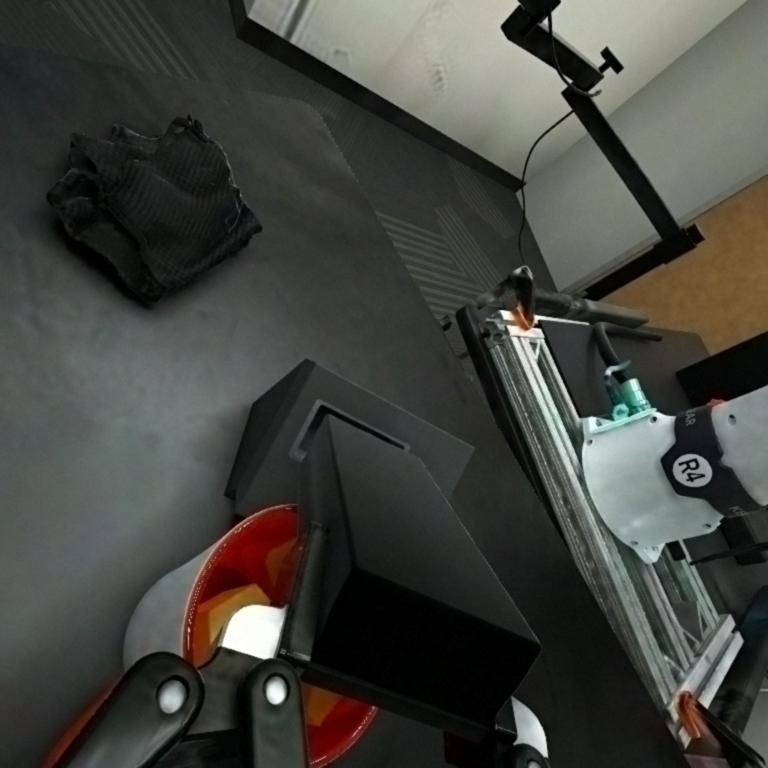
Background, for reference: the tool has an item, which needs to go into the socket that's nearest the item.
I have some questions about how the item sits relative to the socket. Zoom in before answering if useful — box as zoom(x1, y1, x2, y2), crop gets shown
zoom(180, 358, 590, 768)
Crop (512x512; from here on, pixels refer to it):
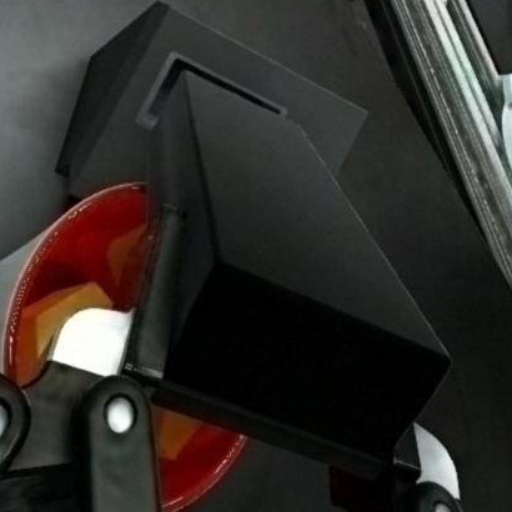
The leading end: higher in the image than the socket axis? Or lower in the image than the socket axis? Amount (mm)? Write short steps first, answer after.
Leading end at (225,129), socket at (213,115)
Gap along the axis ≈ 24.7 mm
Pushed straight in, it lands at (212,114)
Its miss has a component of 1.8 px up in the image
Scale that way ≈ 2.31 px/mm
Offset = 1.8 / 2.31 = 0.8 mm
Final answer: 0.8 mm higher
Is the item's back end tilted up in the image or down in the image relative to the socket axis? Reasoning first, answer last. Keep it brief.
Leading end at (225,129)
50 mm back along its center line: (243,187)
If it were straight, that would be at (262,171)
The difference has a component of 15.5 px down in the image
At about 3.17 px/mm, that's 15.5 / 3.17 = 4.9 mm
Its back end leans asin(4.9 / 50) = 6° that way, so its leading end points up in the image
Final answer: down
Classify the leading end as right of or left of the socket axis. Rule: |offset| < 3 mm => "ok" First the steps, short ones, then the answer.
Leading end at (225,129), socket at (213,115)
Gap along the axis ≈ 24.7 mm
Pushed straight in, it lands at (212,114)
Its miss has a component of 1.4 px left
Scale that way ≈ 2.32 px/mm
Offset = 1.4 / 2.32 = 0.6 mm
Final answer: ok
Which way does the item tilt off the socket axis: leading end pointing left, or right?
right
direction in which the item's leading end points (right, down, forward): [-0.15, -0.20, 0.97]
